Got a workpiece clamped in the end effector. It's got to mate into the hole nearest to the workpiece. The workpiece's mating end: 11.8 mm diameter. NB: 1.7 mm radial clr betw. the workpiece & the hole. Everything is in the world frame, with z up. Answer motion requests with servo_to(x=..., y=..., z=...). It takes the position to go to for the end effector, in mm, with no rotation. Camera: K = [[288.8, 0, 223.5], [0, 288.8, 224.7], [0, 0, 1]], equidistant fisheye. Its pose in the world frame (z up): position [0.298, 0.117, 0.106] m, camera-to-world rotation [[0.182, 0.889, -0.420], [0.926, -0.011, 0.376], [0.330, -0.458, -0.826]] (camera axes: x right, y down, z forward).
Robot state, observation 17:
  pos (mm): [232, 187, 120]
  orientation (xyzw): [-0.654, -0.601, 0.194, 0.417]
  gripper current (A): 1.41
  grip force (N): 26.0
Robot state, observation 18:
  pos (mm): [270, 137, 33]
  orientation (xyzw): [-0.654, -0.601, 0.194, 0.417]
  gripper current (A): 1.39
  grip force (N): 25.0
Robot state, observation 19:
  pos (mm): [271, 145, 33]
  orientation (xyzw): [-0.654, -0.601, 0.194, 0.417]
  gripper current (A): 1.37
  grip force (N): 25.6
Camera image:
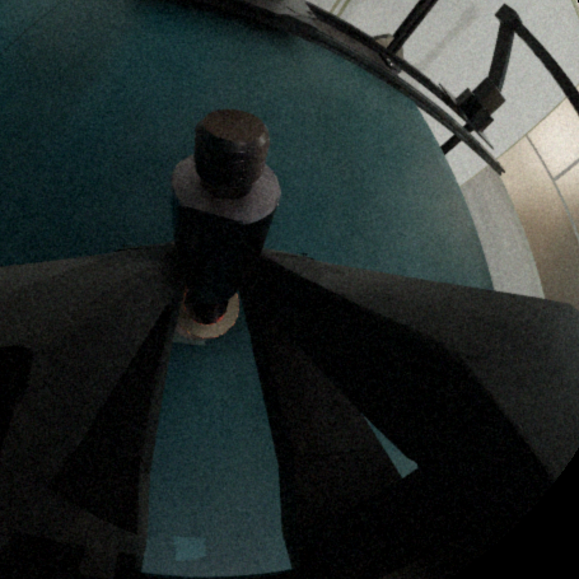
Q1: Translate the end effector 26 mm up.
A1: servo_to(x=271, y=145, z=59)
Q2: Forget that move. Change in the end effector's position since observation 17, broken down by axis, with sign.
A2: [39, -42, -87]
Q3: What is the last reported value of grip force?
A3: 25.6 N
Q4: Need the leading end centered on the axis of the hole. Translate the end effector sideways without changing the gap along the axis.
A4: servo_to(x=269, y=145, z=33)
